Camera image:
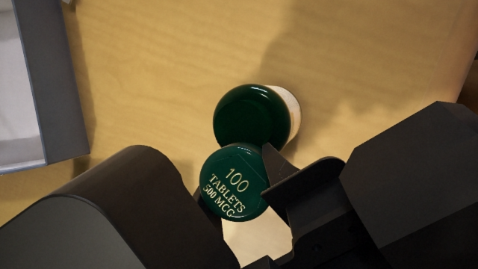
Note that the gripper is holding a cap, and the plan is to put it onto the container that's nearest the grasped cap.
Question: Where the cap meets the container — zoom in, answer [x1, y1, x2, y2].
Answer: [140, 59, 350, 269]
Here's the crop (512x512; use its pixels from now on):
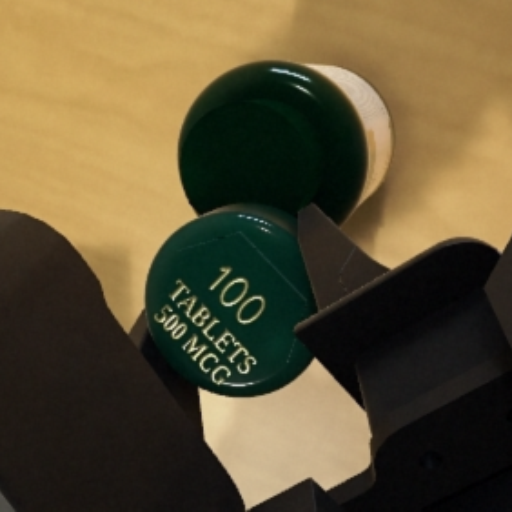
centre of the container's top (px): (243, 168)
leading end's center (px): (251, 288)
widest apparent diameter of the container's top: 135 px
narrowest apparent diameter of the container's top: 128 px
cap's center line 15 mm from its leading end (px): (234, 304)
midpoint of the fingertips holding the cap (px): (236, 275)
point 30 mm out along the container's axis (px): (203, 184)
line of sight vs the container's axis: 16°
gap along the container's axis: 4.5 mm
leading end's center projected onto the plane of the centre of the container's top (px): (256, 283)
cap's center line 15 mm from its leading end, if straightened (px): (233, 304)
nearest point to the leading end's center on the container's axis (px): (238, 171)
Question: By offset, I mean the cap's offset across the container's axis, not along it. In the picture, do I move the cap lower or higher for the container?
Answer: Move it higher in the picture.
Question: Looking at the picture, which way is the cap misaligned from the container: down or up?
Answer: Down
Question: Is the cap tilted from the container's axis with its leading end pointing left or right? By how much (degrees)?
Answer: left, 1°
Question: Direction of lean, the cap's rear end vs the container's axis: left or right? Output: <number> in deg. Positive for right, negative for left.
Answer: 1
